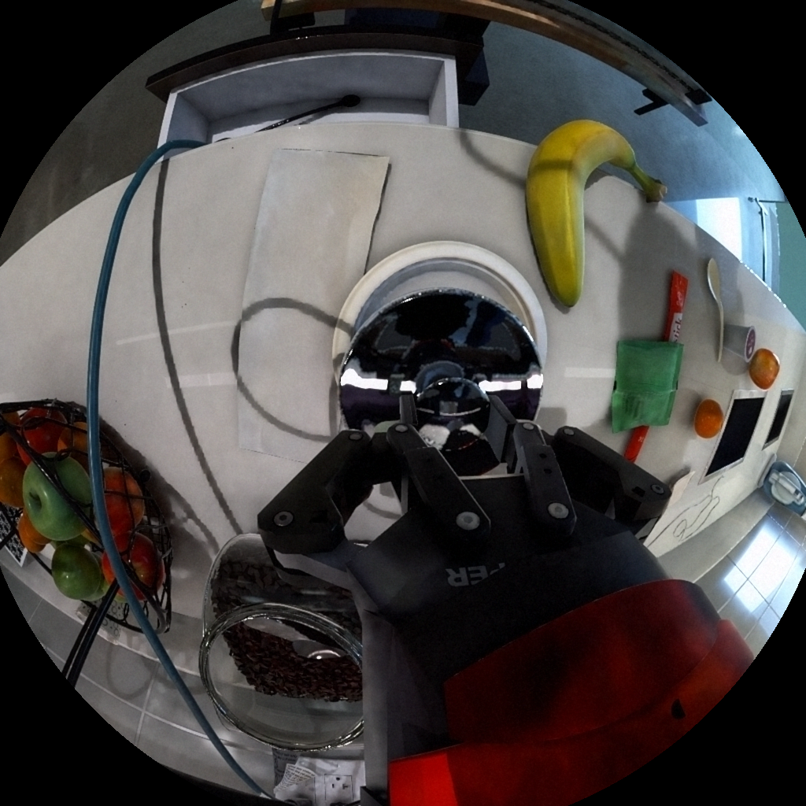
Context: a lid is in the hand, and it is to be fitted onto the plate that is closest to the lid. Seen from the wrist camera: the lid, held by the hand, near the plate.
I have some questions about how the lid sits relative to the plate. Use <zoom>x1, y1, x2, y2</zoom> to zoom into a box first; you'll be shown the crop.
<zoom>190, 140, 620, 570</zoom>
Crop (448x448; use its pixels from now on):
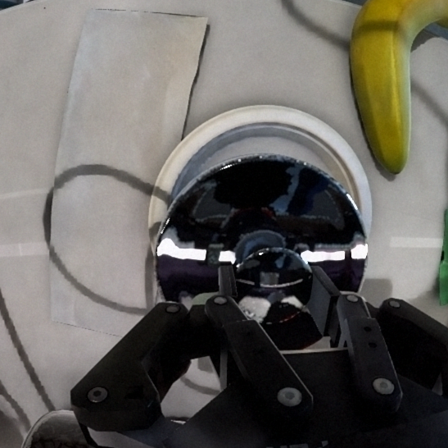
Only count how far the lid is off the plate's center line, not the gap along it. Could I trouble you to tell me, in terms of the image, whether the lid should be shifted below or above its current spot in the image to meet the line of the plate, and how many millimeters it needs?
Above, 19.8 mm
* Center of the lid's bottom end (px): (261, 259)
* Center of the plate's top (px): (271, 226)
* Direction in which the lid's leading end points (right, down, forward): [-0.02, -0.39, 0.92]
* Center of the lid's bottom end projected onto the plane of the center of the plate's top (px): (259, 256)
